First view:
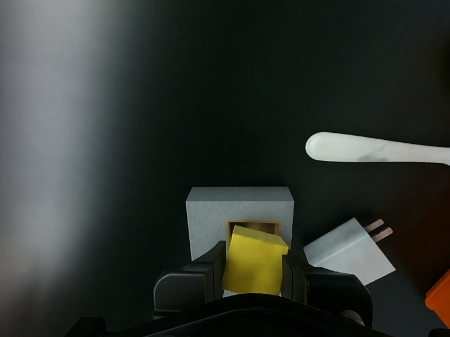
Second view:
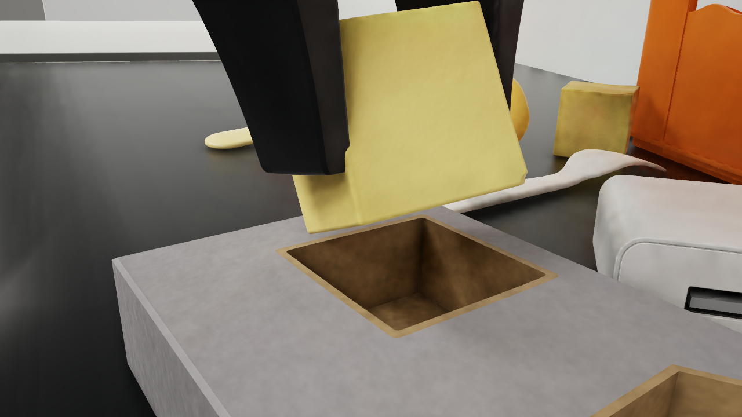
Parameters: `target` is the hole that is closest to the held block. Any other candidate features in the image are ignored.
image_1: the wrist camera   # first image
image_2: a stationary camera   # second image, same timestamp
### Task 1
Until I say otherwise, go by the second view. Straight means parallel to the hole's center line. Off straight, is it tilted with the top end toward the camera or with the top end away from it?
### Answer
Top away

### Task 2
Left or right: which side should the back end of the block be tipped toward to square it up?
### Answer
Right

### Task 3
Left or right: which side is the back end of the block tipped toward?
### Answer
Left

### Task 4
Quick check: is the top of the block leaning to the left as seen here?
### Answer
Yes.

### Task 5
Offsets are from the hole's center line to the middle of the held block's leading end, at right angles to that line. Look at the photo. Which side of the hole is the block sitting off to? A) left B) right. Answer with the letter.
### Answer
A

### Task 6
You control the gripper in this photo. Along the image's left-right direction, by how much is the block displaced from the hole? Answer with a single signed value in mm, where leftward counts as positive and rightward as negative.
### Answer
+0.8 mm
